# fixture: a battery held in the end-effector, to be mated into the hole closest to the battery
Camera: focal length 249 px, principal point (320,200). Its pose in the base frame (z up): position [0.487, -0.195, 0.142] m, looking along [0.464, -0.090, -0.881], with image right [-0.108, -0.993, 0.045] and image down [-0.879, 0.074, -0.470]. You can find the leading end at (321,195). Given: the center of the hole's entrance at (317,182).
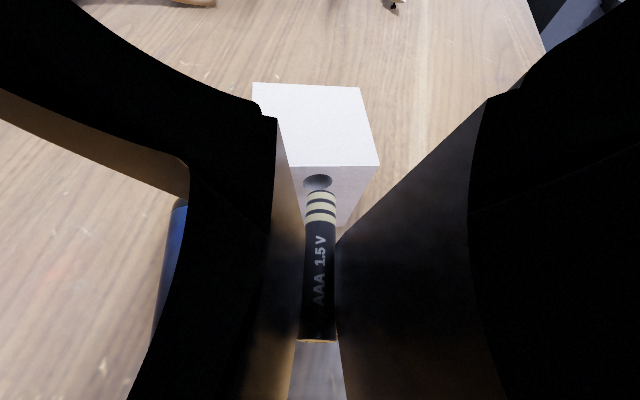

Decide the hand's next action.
Swing the battery's rear end 8° right and 7° to the far side, pivoting on its leading end. Shift the battery 0.08 cm left and 0.32 cm to the far side. Then slide it straight in.
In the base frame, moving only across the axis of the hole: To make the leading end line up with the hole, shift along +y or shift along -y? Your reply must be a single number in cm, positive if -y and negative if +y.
-0.04
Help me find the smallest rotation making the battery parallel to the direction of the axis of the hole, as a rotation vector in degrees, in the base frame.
[0, -6, 8]
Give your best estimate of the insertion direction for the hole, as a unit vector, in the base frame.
[1.00, 0.00, 0.00]
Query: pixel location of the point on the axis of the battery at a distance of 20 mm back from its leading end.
(319,249)
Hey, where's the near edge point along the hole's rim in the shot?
(316,174)
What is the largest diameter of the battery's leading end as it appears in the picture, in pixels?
29
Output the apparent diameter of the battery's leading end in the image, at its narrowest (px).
17
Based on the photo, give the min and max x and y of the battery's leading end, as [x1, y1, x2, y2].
[306, 186, 335, 203]
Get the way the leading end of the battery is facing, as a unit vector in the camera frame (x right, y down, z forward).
[0.03, -0.83, 0.56]
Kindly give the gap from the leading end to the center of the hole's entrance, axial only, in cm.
0.74
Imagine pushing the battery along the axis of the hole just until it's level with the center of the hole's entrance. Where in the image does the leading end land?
(319,177)
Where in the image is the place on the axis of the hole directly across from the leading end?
(319,200)
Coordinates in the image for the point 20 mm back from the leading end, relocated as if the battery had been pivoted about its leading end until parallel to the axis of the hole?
(328,251)
